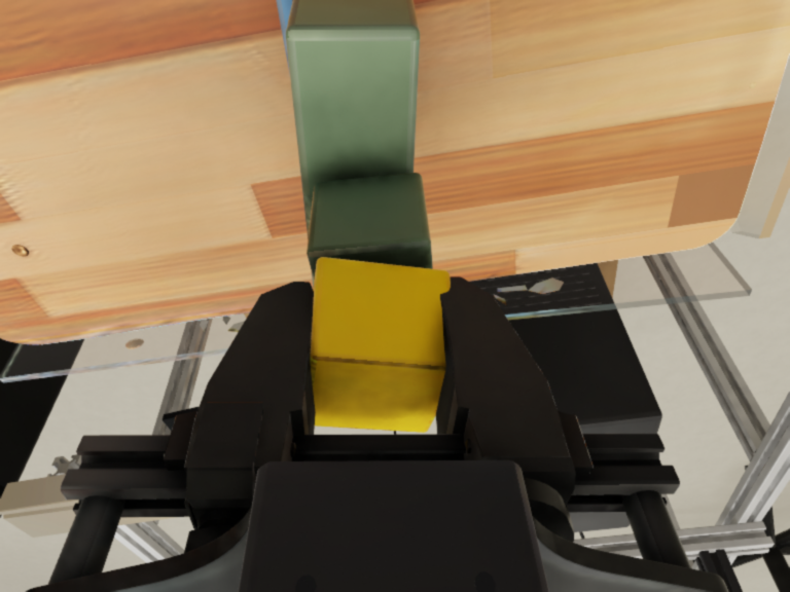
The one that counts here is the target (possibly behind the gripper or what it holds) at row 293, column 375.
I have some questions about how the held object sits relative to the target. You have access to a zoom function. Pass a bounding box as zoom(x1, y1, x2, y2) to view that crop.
zoom(260, 150, 530, 420)
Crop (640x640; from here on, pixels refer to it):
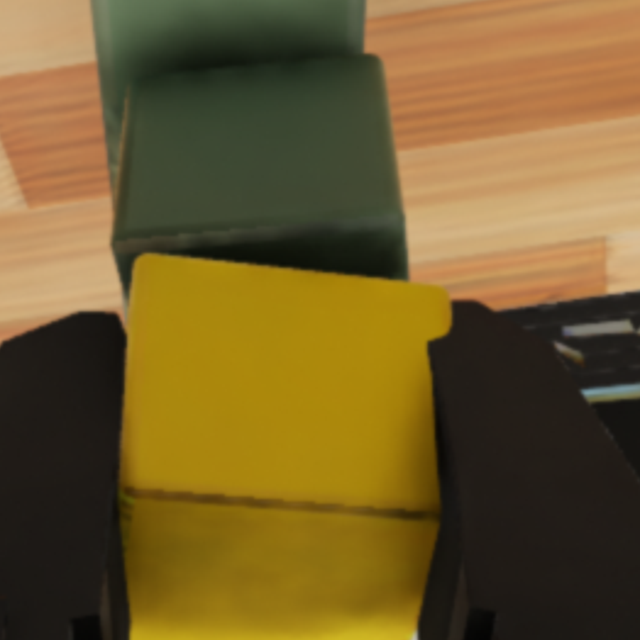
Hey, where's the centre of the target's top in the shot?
x=274, y=340
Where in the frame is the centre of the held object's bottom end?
x=271, y=361
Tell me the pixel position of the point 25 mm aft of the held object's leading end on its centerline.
x=273, y=579
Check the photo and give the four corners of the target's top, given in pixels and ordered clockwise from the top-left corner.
x=105, y=242, x=405, y=213, x=420, y=424, x=162, y=447
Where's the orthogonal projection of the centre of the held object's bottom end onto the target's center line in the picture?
x=274, y=360
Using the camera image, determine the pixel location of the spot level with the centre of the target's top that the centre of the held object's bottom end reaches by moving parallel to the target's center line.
x=271, y=340
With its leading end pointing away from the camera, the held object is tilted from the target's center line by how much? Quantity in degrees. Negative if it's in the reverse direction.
-6
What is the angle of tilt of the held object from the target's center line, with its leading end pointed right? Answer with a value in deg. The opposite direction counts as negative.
0
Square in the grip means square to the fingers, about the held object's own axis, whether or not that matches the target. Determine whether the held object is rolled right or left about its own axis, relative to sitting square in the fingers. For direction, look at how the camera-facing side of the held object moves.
right
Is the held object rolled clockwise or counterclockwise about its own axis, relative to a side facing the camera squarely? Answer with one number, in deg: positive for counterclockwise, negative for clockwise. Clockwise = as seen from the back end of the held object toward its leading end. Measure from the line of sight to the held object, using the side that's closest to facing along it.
-10
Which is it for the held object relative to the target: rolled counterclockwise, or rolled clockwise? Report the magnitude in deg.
clockwise, 17 degrees
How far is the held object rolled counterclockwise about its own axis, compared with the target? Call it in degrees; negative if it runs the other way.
-17
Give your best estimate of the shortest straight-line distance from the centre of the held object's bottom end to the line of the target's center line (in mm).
0.3 mm
